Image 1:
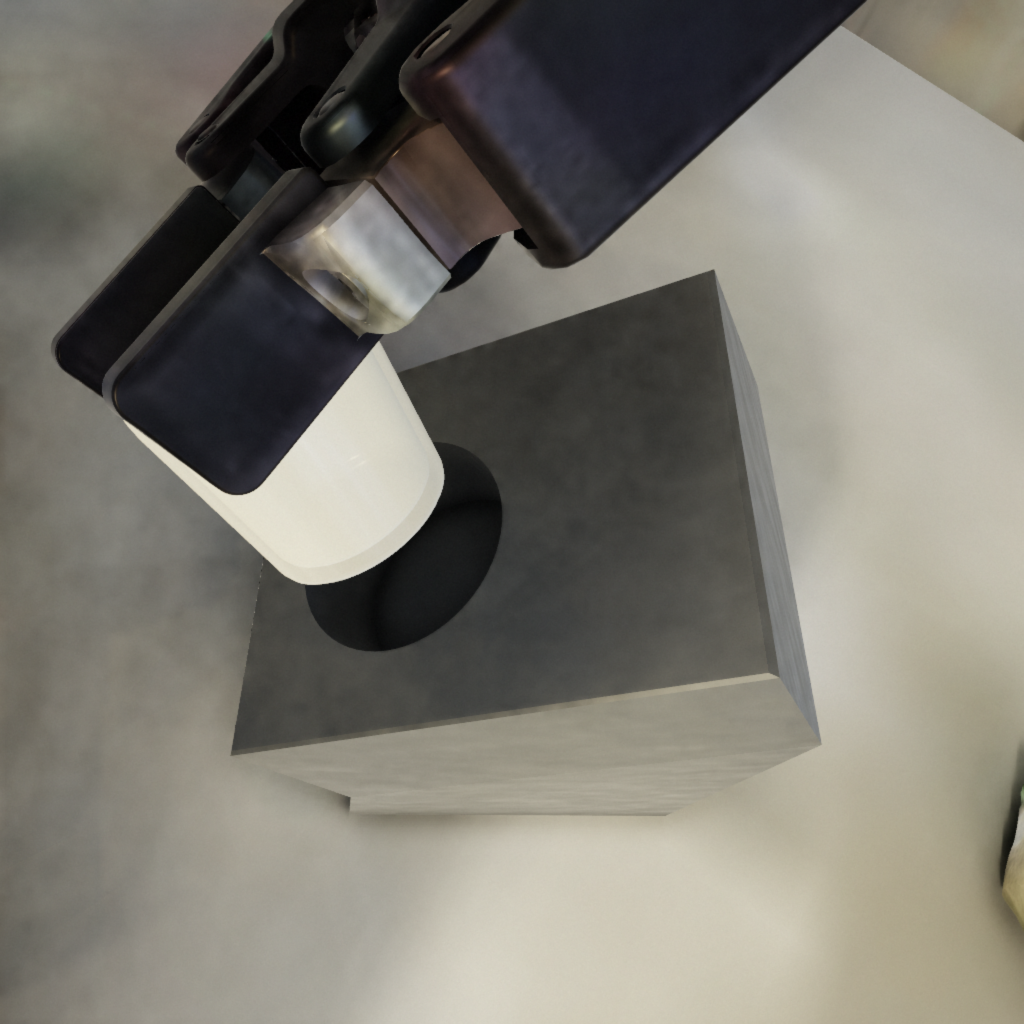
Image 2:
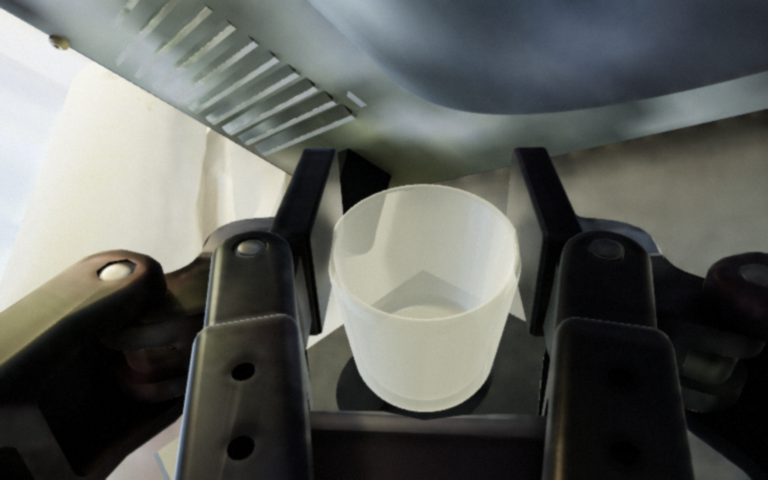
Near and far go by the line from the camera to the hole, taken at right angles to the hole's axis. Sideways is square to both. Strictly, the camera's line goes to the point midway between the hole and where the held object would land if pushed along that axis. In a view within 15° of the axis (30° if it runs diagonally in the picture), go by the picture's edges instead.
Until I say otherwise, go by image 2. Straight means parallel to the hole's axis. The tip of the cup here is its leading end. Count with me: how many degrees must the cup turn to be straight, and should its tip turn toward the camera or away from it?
17 degrees, toward the camera.

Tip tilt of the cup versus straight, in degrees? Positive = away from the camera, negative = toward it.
+17°

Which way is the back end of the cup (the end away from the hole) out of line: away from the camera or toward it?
Toward it

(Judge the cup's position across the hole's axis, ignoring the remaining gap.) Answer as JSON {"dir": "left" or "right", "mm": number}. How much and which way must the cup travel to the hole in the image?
{"dir": "left", "mm": 4.1}

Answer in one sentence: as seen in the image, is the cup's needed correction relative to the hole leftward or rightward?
Its needed correction is leftward.

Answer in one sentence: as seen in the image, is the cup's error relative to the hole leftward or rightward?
Its error is rightward.

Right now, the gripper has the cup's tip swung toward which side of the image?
Left

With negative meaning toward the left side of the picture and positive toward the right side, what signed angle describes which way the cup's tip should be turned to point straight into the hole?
+10°

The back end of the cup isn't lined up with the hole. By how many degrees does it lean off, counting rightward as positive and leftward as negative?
+10°
